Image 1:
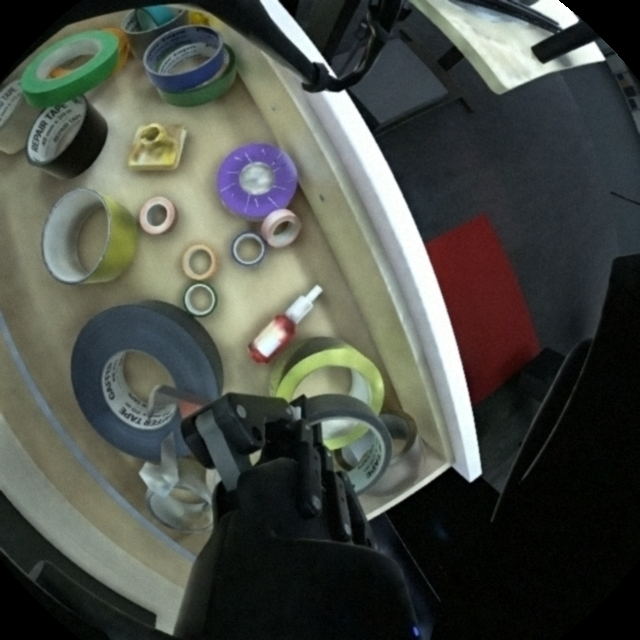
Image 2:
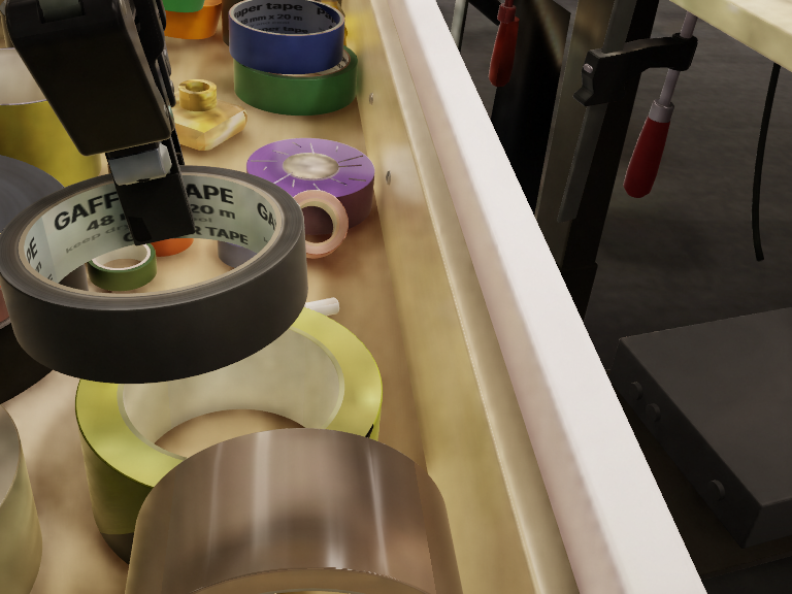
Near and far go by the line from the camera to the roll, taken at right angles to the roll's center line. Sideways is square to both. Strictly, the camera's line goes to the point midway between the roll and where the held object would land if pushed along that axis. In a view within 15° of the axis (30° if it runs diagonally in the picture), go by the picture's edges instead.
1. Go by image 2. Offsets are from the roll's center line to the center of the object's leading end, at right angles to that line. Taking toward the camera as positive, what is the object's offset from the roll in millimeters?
3 mm
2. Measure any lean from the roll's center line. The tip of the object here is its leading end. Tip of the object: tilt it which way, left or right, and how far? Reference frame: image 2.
3° to the left
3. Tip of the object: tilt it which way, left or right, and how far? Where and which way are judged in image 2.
3° to the left
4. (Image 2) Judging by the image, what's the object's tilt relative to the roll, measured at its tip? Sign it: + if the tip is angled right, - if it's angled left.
3°
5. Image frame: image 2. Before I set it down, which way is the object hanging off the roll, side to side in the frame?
Left
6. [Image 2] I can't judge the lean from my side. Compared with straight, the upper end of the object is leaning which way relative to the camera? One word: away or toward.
away
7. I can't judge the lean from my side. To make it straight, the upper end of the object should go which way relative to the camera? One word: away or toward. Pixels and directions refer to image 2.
toward
